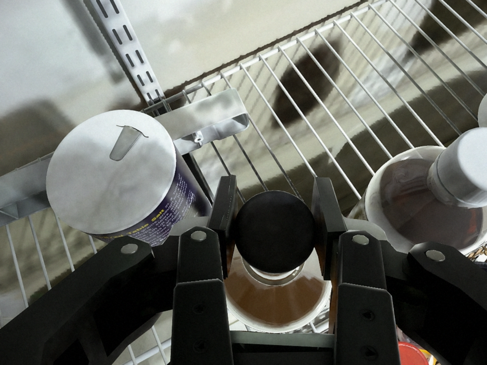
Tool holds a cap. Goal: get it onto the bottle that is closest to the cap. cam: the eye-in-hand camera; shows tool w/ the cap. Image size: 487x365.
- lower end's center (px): (274, 234)
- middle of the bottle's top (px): (273, 246)

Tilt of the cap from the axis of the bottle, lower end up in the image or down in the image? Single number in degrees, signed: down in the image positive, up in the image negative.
-7
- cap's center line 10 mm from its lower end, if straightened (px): (274, 227)

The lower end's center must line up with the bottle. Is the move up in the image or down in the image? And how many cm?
down, 0.21 cm
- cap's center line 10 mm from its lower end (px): (274, 230)
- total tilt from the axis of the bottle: 7°
